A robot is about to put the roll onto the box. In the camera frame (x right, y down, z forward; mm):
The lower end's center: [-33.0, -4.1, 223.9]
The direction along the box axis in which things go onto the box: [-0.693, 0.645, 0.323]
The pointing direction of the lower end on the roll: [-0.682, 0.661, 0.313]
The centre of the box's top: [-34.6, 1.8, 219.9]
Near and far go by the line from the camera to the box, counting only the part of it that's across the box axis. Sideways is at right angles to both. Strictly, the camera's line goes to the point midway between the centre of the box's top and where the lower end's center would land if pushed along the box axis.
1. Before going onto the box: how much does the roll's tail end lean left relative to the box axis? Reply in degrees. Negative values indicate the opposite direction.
1
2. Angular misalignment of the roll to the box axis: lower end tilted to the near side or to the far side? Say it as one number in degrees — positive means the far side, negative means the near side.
-1
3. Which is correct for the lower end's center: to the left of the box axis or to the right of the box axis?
Left
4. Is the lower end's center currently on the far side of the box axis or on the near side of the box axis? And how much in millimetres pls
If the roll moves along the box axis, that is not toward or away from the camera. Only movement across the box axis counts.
Far side, 6 mm
